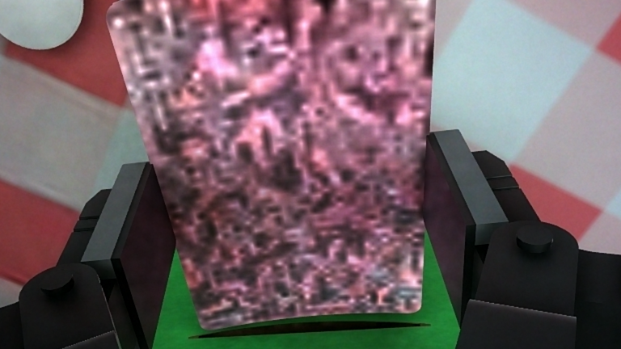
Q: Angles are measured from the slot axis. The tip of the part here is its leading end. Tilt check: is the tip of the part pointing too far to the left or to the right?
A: right
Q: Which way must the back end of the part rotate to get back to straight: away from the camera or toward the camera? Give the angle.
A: Away from the camera, 13°
